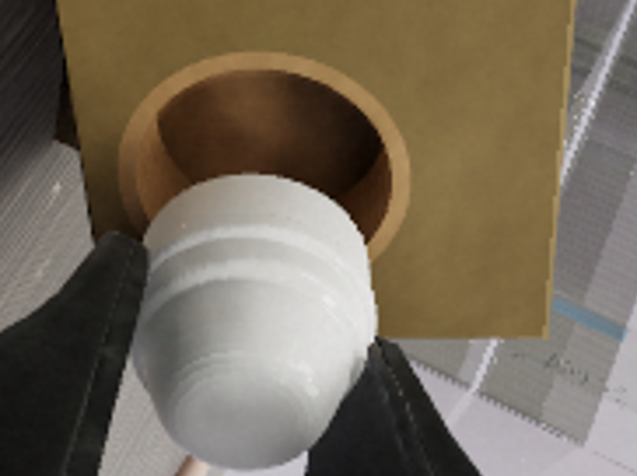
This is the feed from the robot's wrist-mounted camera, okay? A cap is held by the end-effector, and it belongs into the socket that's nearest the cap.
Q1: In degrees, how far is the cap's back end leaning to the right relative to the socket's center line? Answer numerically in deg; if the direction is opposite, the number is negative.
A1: 1.3
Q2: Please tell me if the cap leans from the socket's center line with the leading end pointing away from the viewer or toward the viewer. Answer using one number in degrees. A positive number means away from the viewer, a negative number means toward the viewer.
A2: -0.6
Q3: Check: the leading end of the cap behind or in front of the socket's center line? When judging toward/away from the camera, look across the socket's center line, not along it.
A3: behind
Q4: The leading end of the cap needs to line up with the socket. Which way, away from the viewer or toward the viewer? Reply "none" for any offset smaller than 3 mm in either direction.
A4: toward
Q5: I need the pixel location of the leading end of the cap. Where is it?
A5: [254, 267]
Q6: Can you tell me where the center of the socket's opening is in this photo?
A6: [263, 182]
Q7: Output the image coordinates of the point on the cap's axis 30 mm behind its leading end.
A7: [240, 422]
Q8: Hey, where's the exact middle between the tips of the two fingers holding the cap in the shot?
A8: [217, 367]
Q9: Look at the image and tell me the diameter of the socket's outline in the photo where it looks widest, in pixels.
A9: 257 px
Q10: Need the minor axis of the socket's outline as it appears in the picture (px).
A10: 213 px
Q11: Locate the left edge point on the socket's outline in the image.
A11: [135, 165]
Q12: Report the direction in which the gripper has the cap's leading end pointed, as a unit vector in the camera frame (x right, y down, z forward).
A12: [0.04, -0.48, 0.88]
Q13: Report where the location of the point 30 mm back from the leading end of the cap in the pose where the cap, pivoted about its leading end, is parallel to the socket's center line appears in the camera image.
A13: [234, 419]
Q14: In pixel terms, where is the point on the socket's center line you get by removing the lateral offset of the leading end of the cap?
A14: [262, 188]
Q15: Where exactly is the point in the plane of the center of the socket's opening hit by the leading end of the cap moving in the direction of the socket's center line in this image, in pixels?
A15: [255, 260]
